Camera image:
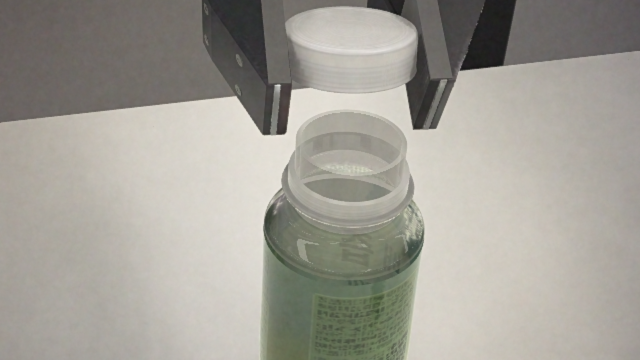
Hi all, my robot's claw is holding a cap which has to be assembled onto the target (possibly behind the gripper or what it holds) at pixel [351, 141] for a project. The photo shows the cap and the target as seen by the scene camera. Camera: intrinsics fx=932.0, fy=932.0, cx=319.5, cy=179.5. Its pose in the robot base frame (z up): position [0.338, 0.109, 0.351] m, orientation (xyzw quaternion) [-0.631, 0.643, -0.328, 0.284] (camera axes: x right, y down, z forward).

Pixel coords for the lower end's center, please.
(348, 66)

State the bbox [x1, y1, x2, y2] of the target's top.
[295, 109, 407, 175]

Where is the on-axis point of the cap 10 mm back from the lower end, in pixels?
(350, 33)

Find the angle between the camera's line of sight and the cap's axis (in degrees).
68 degrees

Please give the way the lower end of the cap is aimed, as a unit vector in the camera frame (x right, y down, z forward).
[-0.02, 0.87, 0.49]

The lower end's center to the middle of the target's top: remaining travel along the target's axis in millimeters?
28.5 mm

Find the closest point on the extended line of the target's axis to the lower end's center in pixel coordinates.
(358, 62)

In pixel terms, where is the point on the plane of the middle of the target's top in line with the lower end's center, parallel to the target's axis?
(342, 145)

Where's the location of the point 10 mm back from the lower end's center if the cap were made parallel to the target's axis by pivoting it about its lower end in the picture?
(351, 36)

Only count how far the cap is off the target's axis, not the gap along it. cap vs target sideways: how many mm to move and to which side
2.7 mm, right

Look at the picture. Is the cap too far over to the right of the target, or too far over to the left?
left

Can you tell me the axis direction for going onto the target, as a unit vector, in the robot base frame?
[0.00, 0.00, -1.00]

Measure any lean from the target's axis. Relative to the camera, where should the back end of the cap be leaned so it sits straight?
Toward the camera

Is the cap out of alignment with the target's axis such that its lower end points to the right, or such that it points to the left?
Right

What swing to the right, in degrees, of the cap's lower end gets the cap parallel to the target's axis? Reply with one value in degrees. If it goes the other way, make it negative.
-2

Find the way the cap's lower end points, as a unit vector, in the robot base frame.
[-0.16, -0.02, -0.99]

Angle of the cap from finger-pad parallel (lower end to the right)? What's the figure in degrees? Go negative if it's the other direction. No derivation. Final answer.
0

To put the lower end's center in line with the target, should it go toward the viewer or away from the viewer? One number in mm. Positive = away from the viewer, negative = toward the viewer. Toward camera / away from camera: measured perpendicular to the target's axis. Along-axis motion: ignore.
2.7

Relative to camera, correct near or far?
Far

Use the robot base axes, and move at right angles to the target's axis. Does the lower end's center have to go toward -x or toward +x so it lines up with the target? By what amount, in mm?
+x, 2.3 mm
